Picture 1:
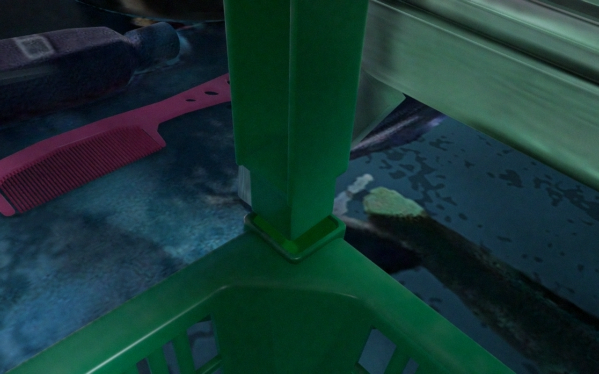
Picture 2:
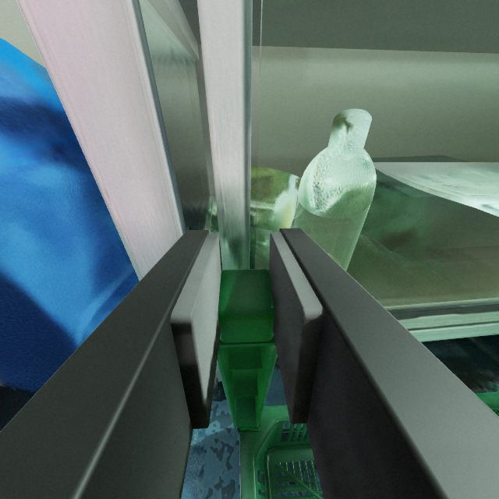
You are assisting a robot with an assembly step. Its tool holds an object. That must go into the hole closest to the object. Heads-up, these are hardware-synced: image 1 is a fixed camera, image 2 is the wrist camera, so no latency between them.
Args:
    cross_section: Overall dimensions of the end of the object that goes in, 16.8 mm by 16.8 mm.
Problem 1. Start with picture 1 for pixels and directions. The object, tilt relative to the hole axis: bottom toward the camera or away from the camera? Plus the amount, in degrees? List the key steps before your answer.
Bottom at (292, 211)
50 mm back along its center line: (296, 51)
If it were straight, that would be at (313, 44)
The difference has a component of 8.3 px toward the camera
At about 2.09 px/mm, that's 8.3 / 2.09 = 4.0 mm
Its tail end leans asin(4.0 / 50) = 5° that way, so its bottom points away from the camera
Answer: 5° away
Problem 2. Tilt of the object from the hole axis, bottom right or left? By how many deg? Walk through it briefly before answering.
Bottom at (292, 211)
50 mm back along its center line: (296, 51)
If it were straight, that would be at (313, 44)
The difference has a component of 16.2 px left
At about 4.69 px/mm, that's 16.2 / 4.69 = 3.5 mm
Its tail end leans asin(3.5 / 50) = 4° that way, so its bottom points right
Answer: 4° right
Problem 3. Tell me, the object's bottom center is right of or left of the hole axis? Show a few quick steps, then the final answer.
Bottom at (292, 211), hole at (295, 220)
Gap along the axis ≈ 1.5 mm
Pushed straight in, it lands at (291, 215)
Its miss has a component of 4.5 px left
Scale that way ≈ 3.59 px/mm
Offset = 4.5 / 3.59 = 1.3 mm
Answer: left
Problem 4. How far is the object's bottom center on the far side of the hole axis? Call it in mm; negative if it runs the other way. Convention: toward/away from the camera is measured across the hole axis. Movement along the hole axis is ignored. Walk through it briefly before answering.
Picture 1: bottom at (292, 211), hole at (295, 220)
Picture 2: bottom at (245, 415), hole at (248, 417)
Let g be the gap along the axis, d the offset away from picture 1's camera, and s the offset to the right in picture 1
s ≈ -1.3 mm
In picture 1 it looks 2.3 mm out along the axis: 0.72 g + 0.7 d = 2.3
In picture 2 it looks -2.2 mm across the axis (right is positive): -0.7 d + 0.72 s = -2.2
Solving: g = 1.4 mm, d = 1.8 mm
Answer: 1.8
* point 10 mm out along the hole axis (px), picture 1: (299, 193)
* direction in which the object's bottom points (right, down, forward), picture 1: [-0.03, 0.71, 0.70]
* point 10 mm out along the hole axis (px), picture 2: (248, 413)
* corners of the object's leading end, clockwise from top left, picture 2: (237, 405), (254, 404), (255, 427), (237, 428)
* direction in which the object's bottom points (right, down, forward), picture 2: [-0.01, 0.74, 0.67]
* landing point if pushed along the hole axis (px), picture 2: (245, 416)
